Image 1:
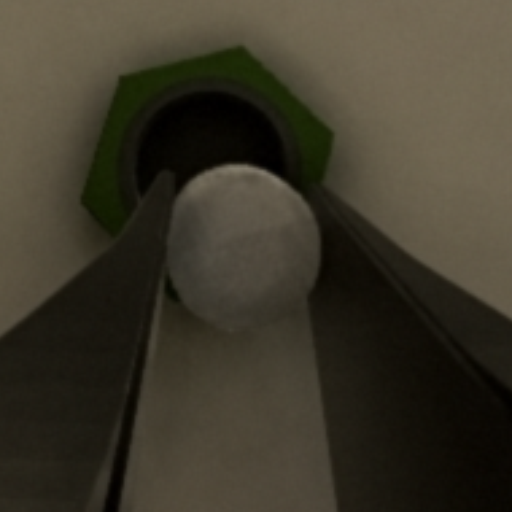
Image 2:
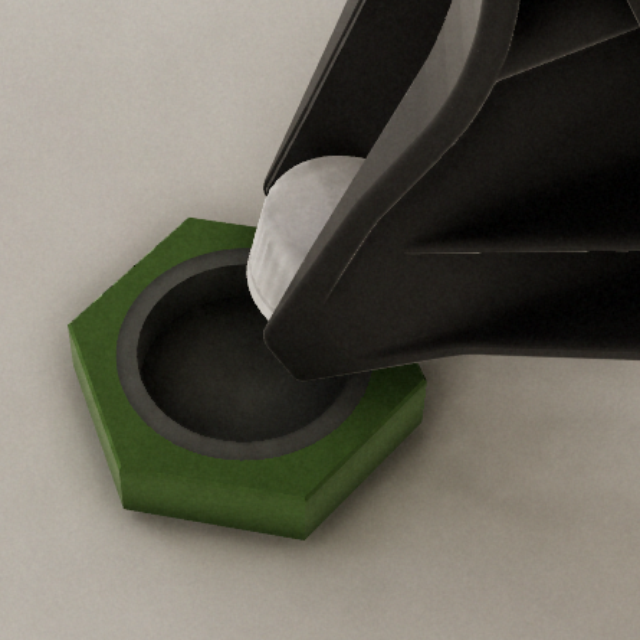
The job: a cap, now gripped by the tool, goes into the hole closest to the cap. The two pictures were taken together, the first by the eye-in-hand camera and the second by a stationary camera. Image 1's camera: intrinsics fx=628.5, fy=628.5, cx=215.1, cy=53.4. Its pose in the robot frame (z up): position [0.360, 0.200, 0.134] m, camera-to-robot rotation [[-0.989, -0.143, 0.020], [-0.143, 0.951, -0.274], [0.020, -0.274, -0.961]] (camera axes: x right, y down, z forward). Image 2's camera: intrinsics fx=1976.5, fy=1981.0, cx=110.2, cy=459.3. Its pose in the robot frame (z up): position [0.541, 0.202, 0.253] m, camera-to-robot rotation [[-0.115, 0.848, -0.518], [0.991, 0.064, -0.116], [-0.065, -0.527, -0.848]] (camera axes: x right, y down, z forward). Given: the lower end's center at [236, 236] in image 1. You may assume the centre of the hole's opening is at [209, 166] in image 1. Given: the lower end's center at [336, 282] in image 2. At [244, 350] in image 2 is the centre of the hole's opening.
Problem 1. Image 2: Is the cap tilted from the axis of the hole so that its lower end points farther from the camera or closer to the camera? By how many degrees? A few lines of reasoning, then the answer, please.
Lower end at [336, 282]
10 mm back along its center line: [350, 239]
If it were straight, that would be at [338, 242]
The difference has a component of 3.7 px farther from the camera
At about 5.21 px/mm, that's 3.7 / 5.21 = 0.7 mm
Its rear end leans asin(0.7 / 10) = 4° that way, so its lower end points closer to the camera
Final answer: 4 deg closer

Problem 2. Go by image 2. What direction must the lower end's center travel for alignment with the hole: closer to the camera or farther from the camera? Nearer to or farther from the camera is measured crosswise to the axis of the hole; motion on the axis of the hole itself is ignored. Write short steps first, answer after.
Lower end at [336, 282], hole at [244, 350]
Gap along the axis ≈ 9.6 mm
Pushed straight in, it lands at [334, 318]
Its miss has a component of 33.9 px farther from the camera
Scale that way ≈ 5.11 px/mm
Offset = 33.9 / 5.11 = 6.6 mm
Final answer: closer

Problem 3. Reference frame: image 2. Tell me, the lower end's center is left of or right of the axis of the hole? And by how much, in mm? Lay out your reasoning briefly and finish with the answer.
Lower end at [336, 282], hole at [244, 350]
Gap along the axis ≈ 9.6 mm
Pushed straight in, it lands at [334, 318]
Its miss has a component of 89.4 px right
Scale that way ≈ 6.27 px/mm
Offset = 89.4 / 6.27 = 14.3 mm
Final answer: 14.3 mm right

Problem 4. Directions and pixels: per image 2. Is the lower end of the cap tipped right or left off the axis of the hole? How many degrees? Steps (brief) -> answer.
Lower end at [336, 282]
10 mm back along its center line: [350, 239]
If it were straight, that would be at [338, 242]
The difference has a component of 12.0 px right
At about 6.6 px/mm, that's 12.0 / 6.6 = 1.8 mm
Its rear end leans asin(1.8 / 10) = 10° that way, so its lower end points left
Final answer: 10 deg left

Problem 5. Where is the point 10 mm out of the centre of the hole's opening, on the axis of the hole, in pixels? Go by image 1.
[210, 161]

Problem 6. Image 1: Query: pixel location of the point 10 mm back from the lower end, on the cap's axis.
[242, 247]

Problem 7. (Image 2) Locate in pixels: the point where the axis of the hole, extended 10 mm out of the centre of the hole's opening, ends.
[243, 313]

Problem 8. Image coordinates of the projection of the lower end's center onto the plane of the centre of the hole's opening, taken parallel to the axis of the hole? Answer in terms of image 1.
[234, 236]
